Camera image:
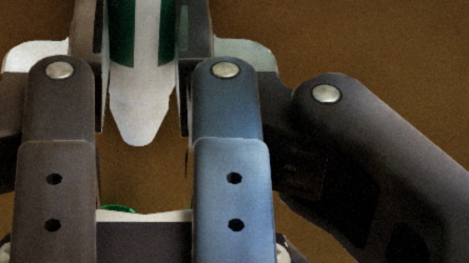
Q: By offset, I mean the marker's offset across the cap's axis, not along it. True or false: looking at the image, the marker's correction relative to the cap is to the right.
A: False

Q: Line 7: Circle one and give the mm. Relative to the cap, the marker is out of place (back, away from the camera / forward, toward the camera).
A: Back, away from the camera, 2.2 mm

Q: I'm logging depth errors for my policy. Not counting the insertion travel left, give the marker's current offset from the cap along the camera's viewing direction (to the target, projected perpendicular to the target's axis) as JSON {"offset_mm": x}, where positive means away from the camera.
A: {"offset_mm": 2.2}
